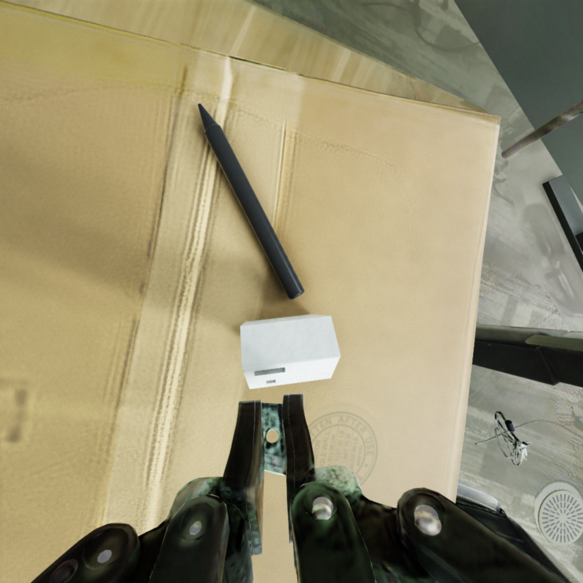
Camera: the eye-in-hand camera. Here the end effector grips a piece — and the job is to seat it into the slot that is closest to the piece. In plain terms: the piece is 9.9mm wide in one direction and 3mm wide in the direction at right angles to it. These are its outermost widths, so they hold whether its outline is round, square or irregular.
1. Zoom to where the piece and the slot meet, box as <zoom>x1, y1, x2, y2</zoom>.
<zoom>170, 290, 350, 470</zoom>
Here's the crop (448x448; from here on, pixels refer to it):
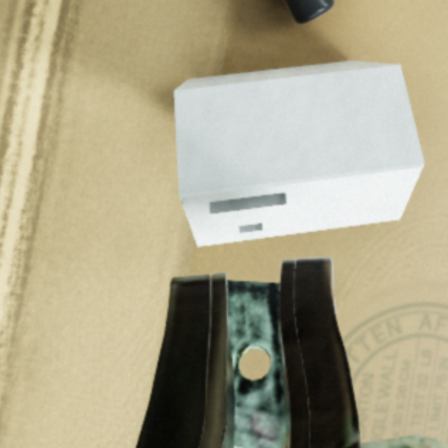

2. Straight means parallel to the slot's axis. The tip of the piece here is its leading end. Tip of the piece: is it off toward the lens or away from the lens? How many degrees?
Away from the lens, 5.0°

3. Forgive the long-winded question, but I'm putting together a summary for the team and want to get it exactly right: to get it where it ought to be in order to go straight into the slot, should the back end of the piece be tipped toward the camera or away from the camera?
Away

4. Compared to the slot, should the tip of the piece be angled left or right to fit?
Left.

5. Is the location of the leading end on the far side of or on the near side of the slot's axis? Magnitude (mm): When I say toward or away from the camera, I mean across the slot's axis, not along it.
1.8 mm to the far side

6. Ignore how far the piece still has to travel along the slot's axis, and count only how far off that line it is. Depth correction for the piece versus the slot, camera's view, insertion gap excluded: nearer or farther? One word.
nearer

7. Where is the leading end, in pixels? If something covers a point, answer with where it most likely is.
[252, 279]

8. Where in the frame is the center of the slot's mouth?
[247, 203]

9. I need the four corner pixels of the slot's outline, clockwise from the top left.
[207, 202], [286, 192], [286, 204], [210, 214]

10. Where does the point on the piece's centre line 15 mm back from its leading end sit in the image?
[256, 382]

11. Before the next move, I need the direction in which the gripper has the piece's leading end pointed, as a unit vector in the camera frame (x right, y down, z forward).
[-0.08, -0.78, 0.62]

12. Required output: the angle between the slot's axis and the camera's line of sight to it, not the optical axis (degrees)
71.4

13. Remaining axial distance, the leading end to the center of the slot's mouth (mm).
11.8 mm

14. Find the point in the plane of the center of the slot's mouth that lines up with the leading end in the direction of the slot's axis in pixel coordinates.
[245, 207]

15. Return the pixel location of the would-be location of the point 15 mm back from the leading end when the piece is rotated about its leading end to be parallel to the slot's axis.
[262, 382]
